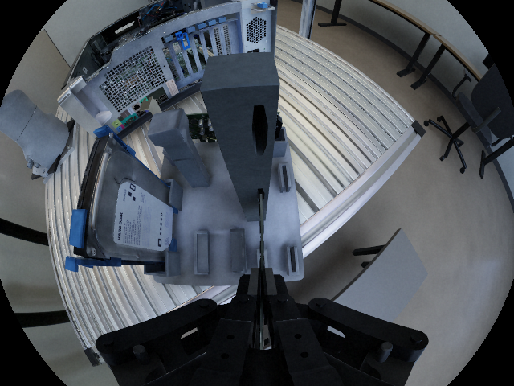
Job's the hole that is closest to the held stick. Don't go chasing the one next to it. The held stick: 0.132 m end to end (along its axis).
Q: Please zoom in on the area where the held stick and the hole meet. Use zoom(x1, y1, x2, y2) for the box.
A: zoom(100, 150, 320, 370)
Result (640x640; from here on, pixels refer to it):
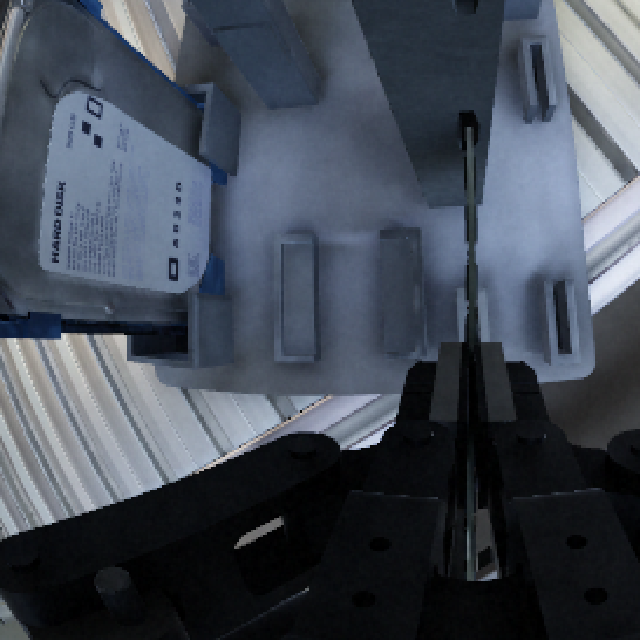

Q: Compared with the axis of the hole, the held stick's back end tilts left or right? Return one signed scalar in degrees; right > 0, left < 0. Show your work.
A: Leading end at [469, 142]
50 mm back along its center line: [470, 328]
If it were straight, that would be at [480, 328]
The difference has a component of 10.1 px left
At about 3.89 px/mm, that's 10.1 / 3.89 = 2.6 mm
Its back end leans asin(2.6 / 50) = 3° that way, so its leading end points right
=> -3

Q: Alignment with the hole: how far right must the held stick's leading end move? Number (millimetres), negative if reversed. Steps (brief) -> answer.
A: Leading end at [469, 142], hole at [467, 133]
Gap along the axis ≈ 1.8 mm
Pushed straight in, it lands at [468, 136]
Its miss has a component of 0.5 px right
Scale that way ≈ 3.67 px/mm
Offset = 0.5 / 3.67 = 0.1 mm
=> -0.1

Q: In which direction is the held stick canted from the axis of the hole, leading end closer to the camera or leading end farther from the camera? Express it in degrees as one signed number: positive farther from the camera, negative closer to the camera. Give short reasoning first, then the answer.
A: If it were straight, the held stick would be seen about 73° from end-on
It's seen about 74° from end-on
Its back end leans 74 - 73 = 1° farther from the camera, so its leading end points closer to the camera
=> -1
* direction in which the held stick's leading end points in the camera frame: [0.00, -0.95, 0.30]
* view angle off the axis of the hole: 72 degrees
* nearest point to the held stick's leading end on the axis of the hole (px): [468, 139]
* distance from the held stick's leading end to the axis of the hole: 3.0 mm
